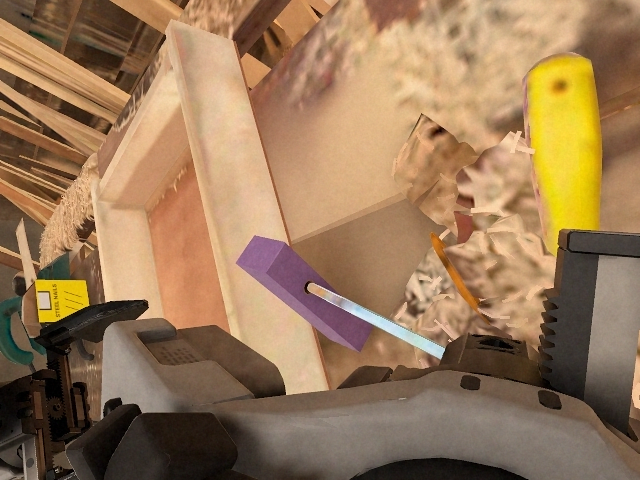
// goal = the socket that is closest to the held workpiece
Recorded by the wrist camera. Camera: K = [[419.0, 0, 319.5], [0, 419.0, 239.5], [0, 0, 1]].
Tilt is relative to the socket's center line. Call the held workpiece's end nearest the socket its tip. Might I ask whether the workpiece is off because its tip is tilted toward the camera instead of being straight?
No

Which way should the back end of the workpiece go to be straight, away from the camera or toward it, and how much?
Away from the camera, 18 degrees.
